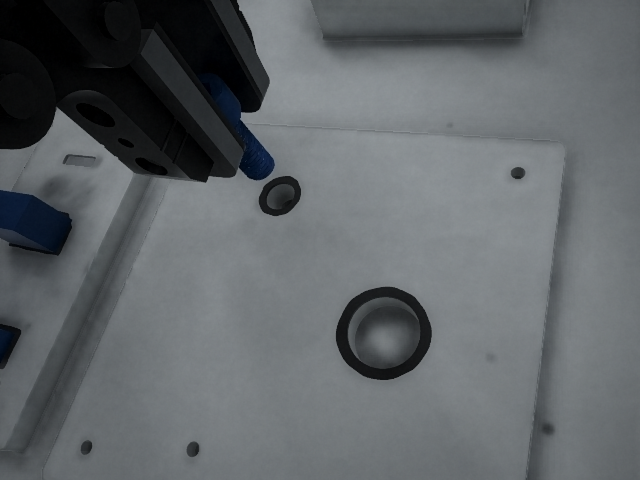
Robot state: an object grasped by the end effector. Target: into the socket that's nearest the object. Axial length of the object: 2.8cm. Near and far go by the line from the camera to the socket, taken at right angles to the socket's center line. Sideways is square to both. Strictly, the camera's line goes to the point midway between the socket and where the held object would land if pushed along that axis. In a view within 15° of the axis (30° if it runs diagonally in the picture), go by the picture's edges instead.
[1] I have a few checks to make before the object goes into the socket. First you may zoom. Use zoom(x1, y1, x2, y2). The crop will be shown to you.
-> zoom(220, 140, 320, 240)
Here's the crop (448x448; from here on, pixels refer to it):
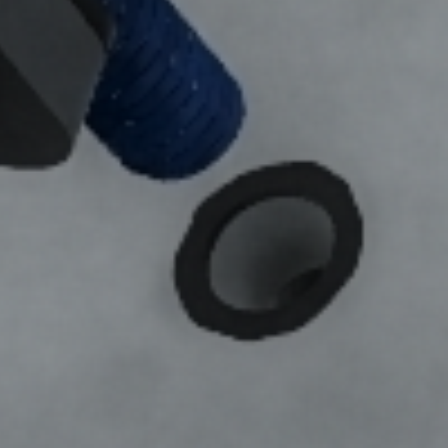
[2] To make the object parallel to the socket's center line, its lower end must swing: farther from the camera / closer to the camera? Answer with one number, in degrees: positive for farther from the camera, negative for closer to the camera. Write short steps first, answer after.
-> Lower end at (181, 125)
10 mm back along its center line: (94, 24)
If it were straight, that would be at (108, 24)
The difference has a component of 8.7 px farther from the camera
At about 13.63 px/mm, that's 8.7 / 13.63 = 0.6 mm
Its tail end leans asin(0.6 / 10) = 3° that way, so its lower end points closer to the camera
So: 3
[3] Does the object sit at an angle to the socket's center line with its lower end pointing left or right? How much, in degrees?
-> 4° right
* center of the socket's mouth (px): (268, 249)
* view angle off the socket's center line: 37°
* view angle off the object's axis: 45°
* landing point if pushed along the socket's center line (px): (267, 244)
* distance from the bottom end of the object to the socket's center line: 0.4 mm
